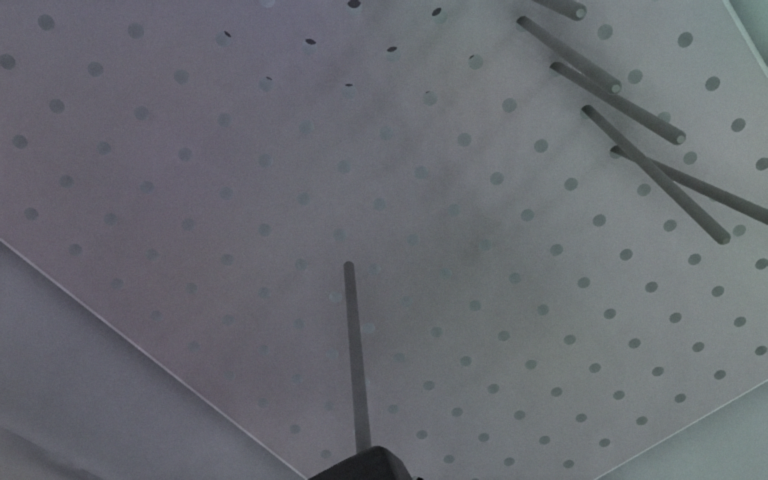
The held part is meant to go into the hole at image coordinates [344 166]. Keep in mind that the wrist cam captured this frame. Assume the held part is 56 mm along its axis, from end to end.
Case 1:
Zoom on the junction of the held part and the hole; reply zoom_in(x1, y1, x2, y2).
zoom_in(220, 110, 510, 400)
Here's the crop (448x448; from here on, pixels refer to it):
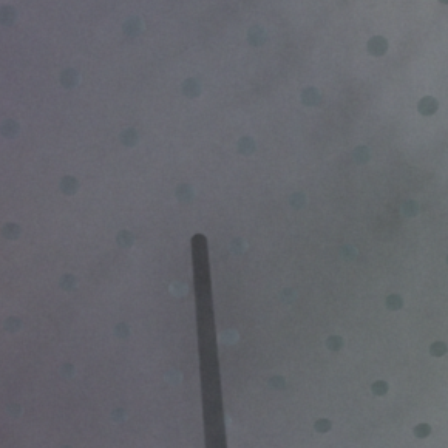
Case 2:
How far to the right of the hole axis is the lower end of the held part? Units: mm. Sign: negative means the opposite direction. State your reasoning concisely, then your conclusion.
Leading end at x=198, y=238, hole at x=191, y=87
Gap along the axis ≈ 20.6 mm
Pushed straight in, it lands at x=198, y=155
Its miss has a component of 7.0 px to the right
Scale that way ≈ 8.46 px/mm
Offset = 7.0 / 8.46 = 0.8 mm
Final answer: 0.8
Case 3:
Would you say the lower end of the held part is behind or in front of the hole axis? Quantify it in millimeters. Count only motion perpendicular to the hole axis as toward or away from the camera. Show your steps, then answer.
Leading end at x=198, y=238, hole at x=191, y=87
Gap along the axis ≈ 20.6 mm
Pushed straight in, it lands at x=198, y=155
Its miss has a component of 67.5 px away from the viewer
Scale that way ≈ 7.81 px/mm
Offset = 67.5 / 7.81 = 8.6 mm
Final answer: 8.6 mm behind
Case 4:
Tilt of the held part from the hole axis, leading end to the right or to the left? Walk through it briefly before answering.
Leading end at x=198, y=238
30 mm back along its center line: x=214, y=423
If it were straight, that would be at x=199, y=423
The difference has a component of 14.9 px to the right
At about 12.81 px/mm, that's 14.9 / 12.81 = 1.2 mm
Its tail end leans asin(1.2 / 30) = 2° that way, so its leading end points to the left
Final answer: Left
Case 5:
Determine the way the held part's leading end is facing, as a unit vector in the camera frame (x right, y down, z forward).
[-0.09, -0.45, 0.89]
